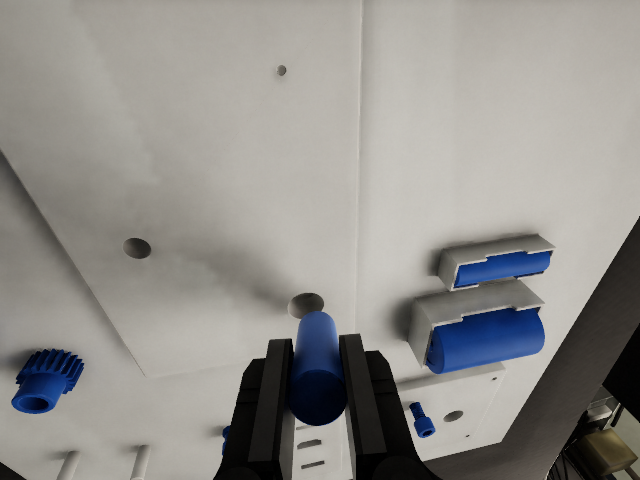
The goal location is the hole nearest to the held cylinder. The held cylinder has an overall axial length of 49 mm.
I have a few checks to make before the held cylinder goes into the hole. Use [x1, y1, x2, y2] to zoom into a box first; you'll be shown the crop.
[230, 200, 470, 440]
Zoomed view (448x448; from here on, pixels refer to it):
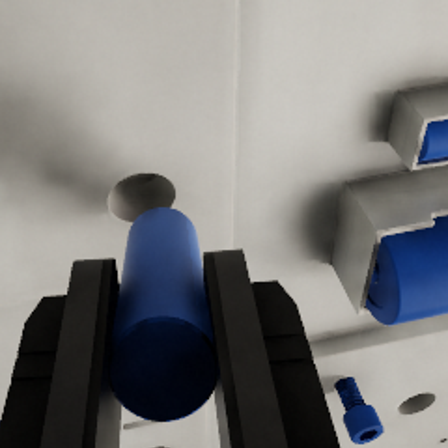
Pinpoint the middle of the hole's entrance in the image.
(142, 198)
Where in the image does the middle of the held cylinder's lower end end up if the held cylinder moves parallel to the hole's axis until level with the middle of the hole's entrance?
(152, 196)
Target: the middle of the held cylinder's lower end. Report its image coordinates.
(162, 240)
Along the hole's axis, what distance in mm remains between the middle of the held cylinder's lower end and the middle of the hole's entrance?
14.0 mm
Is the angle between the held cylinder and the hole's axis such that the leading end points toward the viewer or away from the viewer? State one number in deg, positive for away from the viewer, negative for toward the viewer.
29.4
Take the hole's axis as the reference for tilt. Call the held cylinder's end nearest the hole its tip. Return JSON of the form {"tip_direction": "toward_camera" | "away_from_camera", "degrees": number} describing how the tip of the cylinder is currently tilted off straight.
{"tip_direction": "away_from_camera", "degrees": 29.4}
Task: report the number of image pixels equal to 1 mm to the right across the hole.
4.0
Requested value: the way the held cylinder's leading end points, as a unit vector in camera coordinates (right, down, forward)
[-0.01, -0.09, 1.00]
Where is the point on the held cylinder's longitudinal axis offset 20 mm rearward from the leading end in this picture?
(162, 280)
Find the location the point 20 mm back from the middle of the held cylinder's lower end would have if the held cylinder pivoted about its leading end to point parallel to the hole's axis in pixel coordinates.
(180, 318)
